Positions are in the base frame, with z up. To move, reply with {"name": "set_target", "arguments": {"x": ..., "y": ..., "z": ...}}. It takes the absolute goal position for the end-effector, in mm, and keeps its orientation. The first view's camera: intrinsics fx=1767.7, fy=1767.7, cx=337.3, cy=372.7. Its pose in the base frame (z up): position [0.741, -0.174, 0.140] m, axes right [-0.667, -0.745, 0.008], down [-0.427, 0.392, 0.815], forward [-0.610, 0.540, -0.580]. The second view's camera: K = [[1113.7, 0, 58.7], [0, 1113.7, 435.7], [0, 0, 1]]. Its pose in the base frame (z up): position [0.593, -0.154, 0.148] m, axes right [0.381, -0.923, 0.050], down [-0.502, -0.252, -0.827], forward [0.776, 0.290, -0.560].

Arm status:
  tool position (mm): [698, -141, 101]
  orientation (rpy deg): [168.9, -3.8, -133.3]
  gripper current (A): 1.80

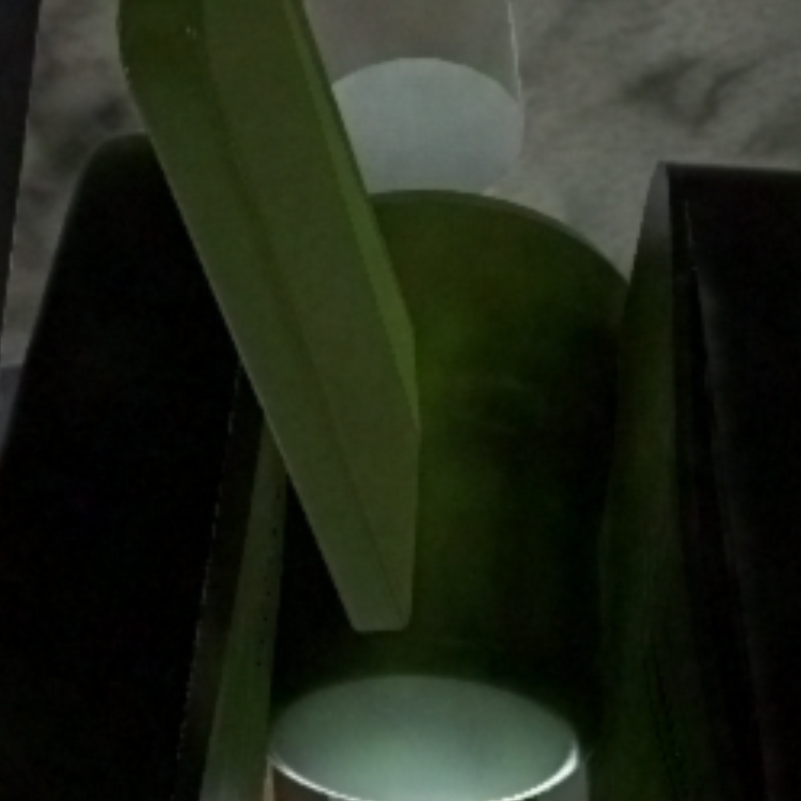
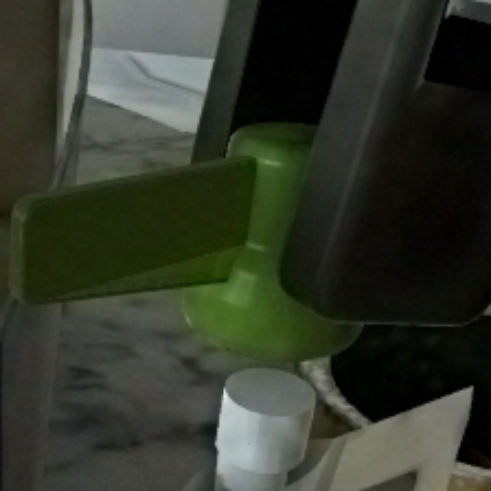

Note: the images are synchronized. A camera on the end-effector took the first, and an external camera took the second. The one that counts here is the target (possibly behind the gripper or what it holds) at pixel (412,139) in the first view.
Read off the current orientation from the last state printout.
[168.9, -3.8, -133.3]

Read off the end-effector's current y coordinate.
-141 mm

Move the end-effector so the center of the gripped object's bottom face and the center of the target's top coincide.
{"name": "set_target", "arguments": {"x": 700, "y": -142, "z": 94}}
